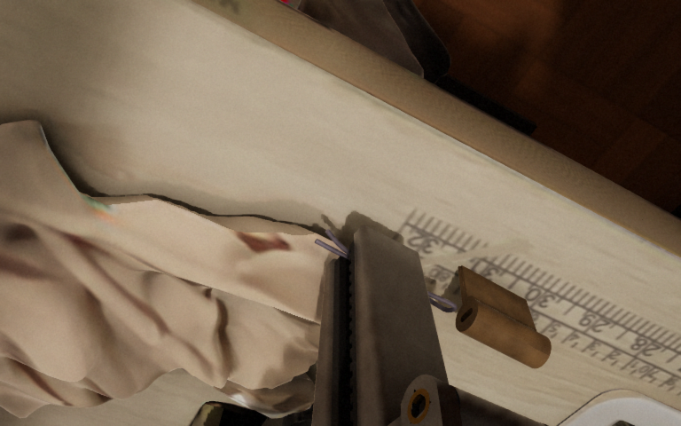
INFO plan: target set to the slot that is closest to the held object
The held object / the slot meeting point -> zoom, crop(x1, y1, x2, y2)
crop(420, 270, 520, 370)
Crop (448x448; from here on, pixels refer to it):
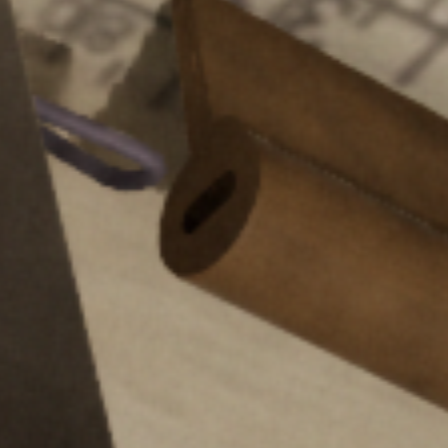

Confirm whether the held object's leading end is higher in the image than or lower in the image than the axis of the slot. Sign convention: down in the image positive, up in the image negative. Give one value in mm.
0.3
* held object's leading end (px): (158, 181)
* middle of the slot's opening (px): (208, 202)
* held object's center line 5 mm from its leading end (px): (100, 151)
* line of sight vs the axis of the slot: 60 degrees
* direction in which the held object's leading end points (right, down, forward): [0.85, 0.46, 0.24]
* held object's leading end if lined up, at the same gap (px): (148, 171)
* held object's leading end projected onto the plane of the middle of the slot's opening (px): (219, 212)
